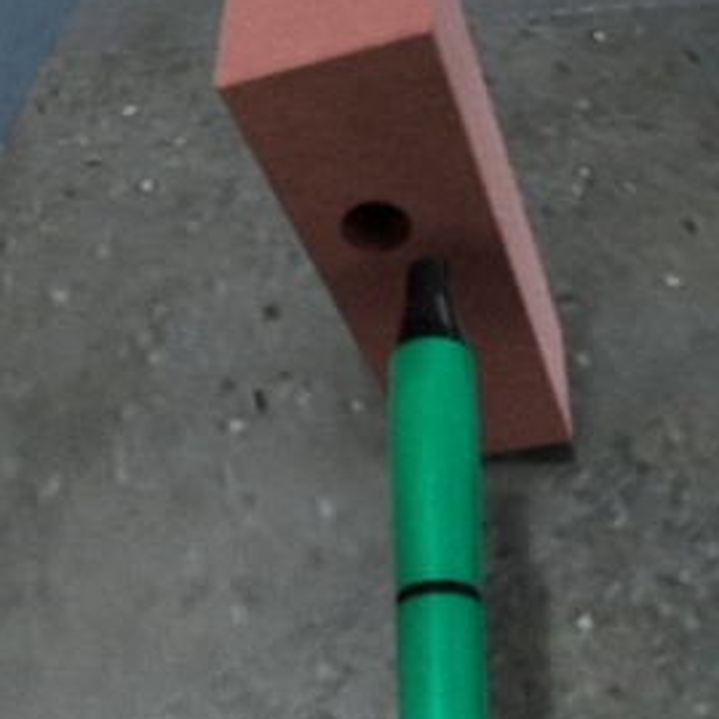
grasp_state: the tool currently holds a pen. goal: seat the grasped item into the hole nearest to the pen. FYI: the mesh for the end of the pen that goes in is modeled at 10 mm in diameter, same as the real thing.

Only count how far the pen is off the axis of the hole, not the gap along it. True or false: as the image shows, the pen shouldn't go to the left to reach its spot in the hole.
False

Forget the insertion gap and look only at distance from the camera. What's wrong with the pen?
Too far from the camera.
